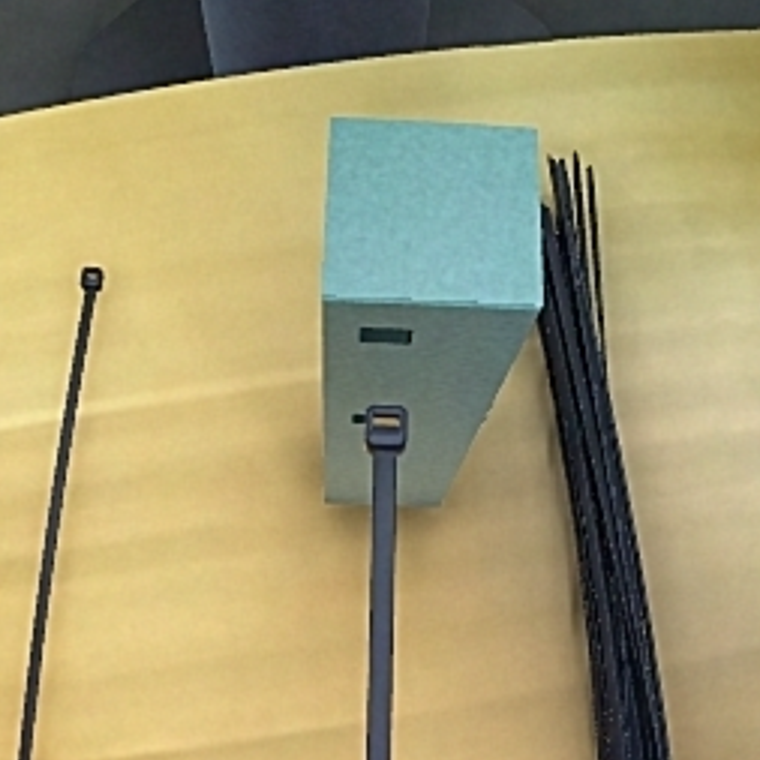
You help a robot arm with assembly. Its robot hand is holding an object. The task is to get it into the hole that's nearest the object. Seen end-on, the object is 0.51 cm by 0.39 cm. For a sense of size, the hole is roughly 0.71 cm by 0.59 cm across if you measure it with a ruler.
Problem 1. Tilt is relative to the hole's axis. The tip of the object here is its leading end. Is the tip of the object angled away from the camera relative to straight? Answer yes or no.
yes

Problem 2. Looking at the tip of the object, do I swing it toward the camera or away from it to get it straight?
Toward

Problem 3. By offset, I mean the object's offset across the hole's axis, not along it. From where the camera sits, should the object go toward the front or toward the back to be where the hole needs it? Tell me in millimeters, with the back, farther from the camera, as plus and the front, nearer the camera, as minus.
+7 mm
